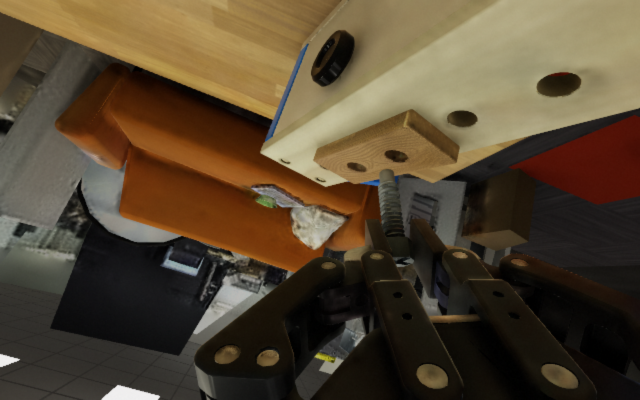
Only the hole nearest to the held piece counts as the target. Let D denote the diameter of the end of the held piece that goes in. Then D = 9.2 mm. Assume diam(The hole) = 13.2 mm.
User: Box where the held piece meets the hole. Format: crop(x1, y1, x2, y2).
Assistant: crop(330, 140, 430, 240)
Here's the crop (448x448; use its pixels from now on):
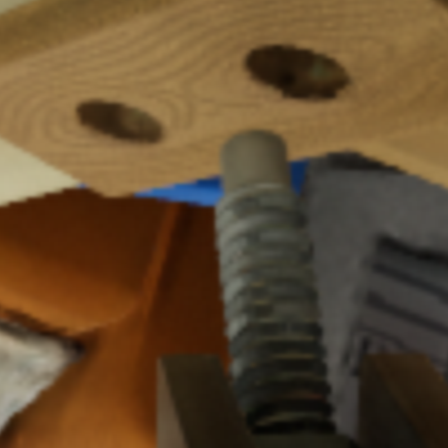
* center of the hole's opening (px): (296, 73)
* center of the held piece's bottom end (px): (252, 146)
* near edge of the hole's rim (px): (302, 49)
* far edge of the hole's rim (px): (289, 96)
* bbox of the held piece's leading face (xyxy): [218, 127, 286, 164]
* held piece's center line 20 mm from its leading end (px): (269, 286)
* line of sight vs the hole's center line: 63°
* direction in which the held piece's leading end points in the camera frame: [0.00, -0.88, 0.47]
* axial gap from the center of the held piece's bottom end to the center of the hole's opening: 1.1 cm
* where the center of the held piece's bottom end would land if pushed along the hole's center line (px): (272, 70)
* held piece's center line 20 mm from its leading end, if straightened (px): (213, 291)
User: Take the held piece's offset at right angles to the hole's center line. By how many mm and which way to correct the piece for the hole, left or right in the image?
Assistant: 3 mm right
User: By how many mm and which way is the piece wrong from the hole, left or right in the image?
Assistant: 3 mm left
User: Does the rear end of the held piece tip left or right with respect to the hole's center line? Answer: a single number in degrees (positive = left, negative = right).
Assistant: -18
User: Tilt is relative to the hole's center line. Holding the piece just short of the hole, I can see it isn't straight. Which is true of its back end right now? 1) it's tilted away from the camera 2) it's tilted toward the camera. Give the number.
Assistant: 2
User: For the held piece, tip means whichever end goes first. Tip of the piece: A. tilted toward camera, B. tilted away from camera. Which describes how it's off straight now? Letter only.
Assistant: B
